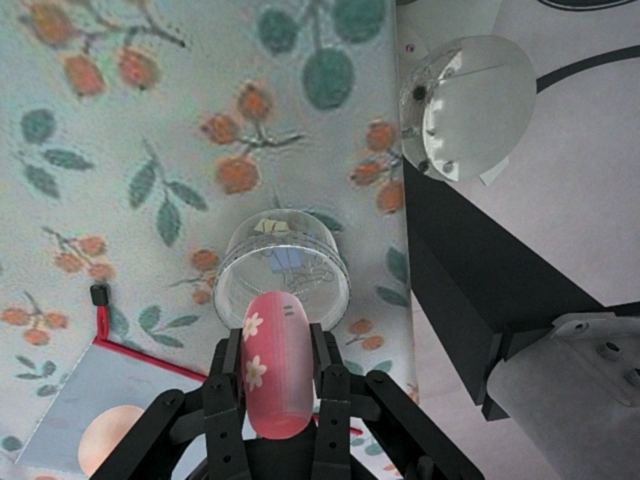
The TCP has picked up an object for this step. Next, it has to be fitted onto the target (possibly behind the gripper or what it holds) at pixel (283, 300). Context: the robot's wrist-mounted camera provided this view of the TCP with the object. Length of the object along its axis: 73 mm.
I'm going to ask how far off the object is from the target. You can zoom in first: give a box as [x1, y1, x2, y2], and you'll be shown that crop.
[120, 150, 420, 450]
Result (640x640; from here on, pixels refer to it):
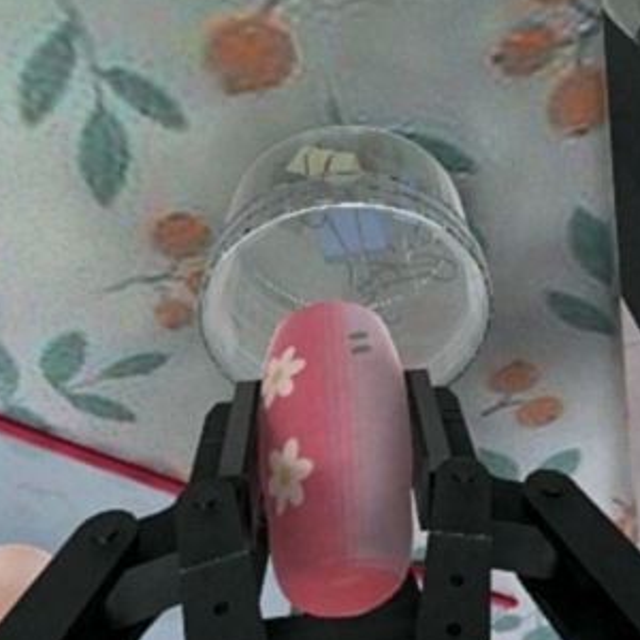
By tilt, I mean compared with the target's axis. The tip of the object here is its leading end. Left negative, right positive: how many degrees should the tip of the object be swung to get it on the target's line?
3.9°
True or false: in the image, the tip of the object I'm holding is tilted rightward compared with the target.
False
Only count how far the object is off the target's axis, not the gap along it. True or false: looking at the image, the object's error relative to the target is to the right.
False
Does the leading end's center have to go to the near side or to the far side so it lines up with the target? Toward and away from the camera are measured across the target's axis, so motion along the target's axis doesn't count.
Far side
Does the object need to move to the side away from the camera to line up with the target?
Yes
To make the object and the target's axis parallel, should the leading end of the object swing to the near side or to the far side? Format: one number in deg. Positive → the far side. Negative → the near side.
10.7
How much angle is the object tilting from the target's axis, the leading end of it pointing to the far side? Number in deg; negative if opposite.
-10.7
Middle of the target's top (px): (349, 321)
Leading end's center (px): (330, 336)
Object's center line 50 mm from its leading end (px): (340, 503)
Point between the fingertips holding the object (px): (334, 414)
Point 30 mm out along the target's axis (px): (349, 392)
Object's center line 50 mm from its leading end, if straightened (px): (326, 483)
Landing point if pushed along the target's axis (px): (330, 307)
